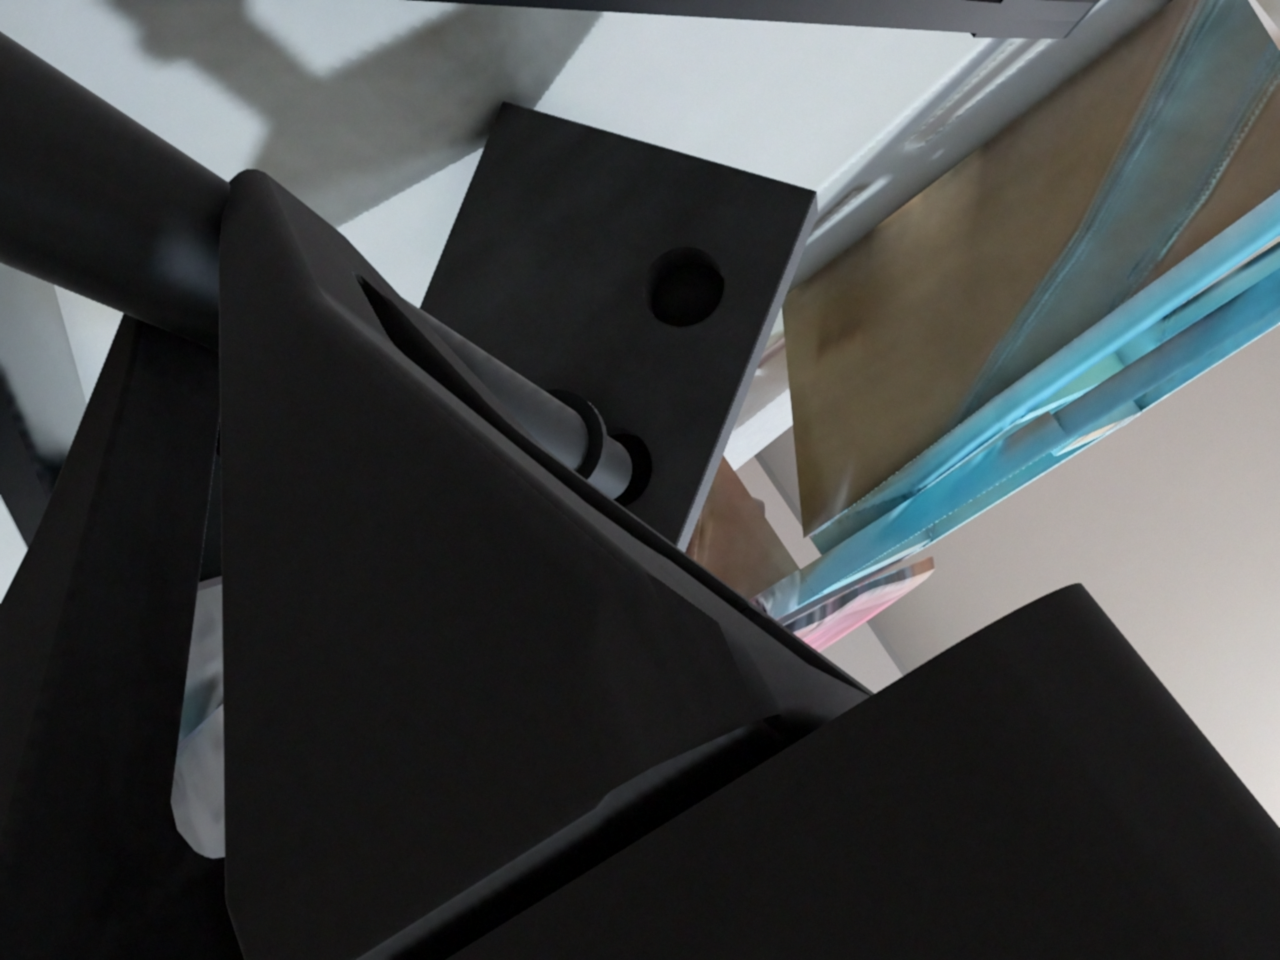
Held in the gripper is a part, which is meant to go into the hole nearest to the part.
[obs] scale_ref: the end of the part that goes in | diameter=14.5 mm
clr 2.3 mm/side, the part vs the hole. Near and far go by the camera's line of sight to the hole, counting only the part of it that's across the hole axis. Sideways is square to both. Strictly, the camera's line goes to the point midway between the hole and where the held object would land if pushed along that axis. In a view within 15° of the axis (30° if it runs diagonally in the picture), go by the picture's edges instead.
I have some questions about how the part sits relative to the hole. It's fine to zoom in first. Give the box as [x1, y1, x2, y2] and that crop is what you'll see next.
[530, 400, 730, 600]
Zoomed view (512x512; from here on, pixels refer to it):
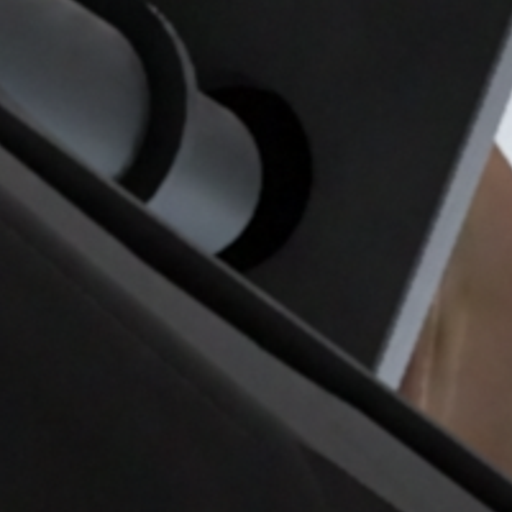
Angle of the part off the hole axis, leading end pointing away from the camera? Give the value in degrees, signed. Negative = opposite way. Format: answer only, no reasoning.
-6
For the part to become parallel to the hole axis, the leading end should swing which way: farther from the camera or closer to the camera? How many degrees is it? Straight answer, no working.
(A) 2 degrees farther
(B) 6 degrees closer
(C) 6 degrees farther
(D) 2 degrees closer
C
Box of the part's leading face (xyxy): [103, 98, 260, 262]
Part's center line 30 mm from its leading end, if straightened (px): (79, 131)
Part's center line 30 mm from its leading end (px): (49, 110)
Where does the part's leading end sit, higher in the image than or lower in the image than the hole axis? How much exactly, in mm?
Lower, 2 mm
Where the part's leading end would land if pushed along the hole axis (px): (198, 187)
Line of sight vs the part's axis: 22 degrees
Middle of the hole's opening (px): (207, 173)
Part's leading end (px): (181, 179)
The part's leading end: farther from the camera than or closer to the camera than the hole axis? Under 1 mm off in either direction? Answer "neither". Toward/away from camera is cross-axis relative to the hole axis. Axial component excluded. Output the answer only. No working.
neither
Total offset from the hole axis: 2 mm
